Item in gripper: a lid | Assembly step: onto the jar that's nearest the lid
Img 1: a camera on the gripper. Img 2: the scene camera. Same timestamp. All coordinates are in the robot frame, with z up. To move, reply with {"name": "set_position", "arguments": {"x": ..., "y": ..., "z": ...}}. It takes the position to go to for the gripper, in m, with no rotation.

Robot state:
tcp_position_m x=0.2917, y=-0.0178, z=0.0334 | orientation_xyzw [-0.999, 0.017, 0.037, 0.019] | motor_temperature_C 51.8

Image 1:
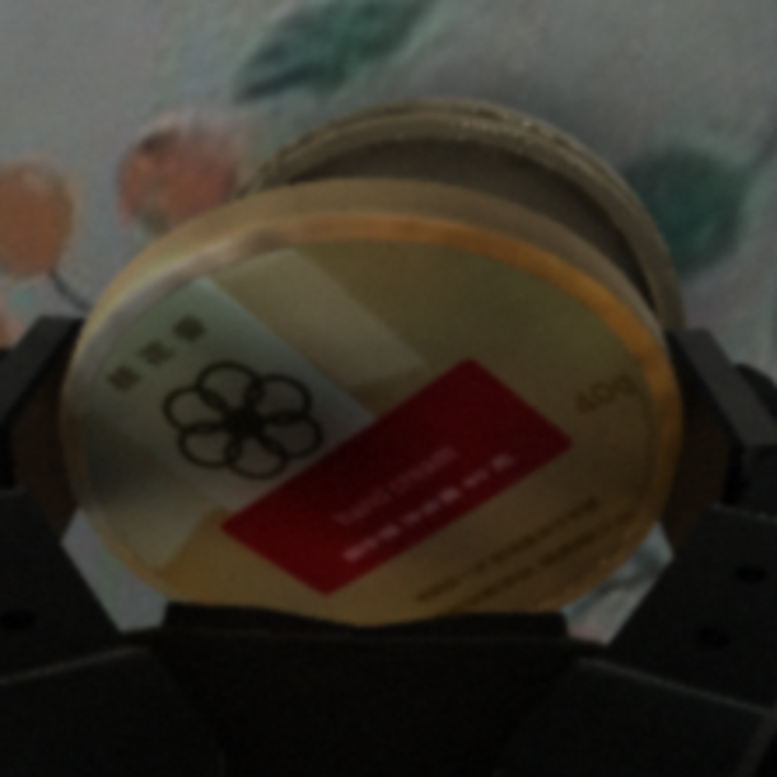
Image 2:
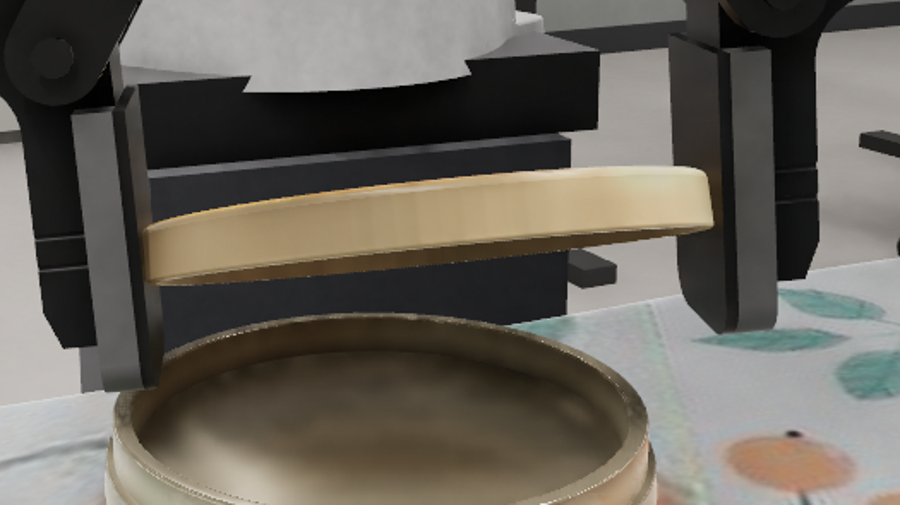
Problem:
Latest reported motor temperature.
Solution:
51.8 C
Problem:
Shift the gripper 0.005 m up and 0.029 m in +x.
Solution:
{"name": "set_position", "arguments": {"x": 0.3207, "y": -0.0178, "z": 0.0384}}
